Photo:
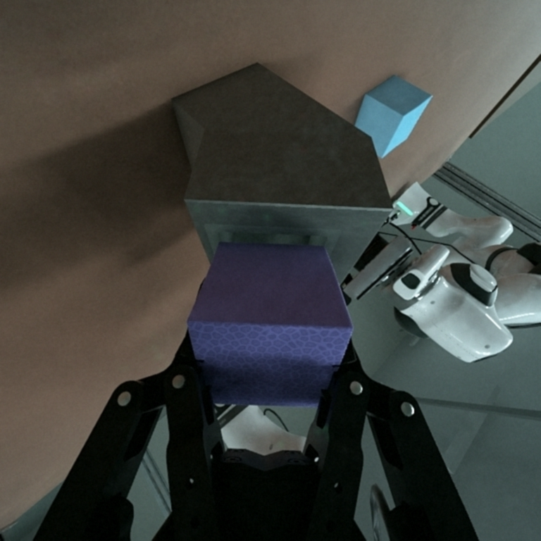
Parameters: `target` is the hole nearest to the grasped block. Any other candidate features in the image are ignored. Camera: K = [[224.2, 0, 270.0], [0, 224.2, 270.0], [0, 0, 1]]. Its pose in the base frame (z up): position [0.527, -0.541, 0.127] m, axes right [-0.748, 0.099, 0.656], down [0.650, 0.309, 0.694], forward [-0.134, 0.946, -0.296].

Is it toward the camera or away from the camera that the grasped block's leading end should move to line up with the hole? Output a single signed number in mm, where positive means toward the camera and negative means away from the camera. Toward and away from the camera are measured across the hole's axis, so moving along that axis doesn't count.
0
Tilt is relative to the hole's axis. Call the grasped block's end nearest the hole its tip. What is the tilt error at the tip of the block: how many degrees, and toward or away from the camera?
26° away from the camera
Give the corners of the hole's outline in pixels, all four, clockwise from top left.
[216, 231], [328, 236], [308, 284], [231, 281]
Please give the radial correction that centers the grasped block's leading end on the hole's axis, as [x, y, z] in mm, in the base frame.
[-0.1, 0.2, 0.1]
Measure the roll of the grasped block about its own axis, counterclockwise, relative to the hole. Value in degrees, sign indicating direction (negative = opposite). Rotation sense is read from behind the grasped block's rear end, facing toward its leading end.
0
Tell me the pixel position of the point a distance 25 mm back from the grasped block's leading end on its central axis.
[269, 313]
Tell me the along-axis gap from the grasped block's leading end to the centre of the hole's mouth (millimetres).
17
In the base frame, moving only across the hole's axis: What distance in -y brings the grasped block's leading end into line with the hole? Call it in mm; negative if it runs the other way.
0
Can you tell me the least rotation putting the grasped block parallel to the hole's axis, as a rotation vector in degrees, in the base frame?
[-19, 4, 18]
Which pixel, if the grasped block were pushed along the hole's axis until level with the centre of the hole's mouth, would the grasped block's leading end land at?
[270, 262]
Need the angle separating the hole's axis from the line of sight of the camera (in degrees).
59
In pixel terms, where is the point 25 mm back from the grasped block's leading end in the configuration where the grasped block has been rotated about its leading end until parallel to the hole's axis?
[268, 323]
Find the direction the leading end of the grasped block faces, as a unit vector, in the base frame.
[-0.49, 0.60, -0.63]
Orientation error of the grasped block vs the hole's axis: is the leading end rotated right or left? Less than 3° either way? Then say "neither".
neither
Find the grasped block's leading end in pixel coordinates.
[269, 285]
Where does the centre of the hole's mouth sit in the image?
[271, 262]
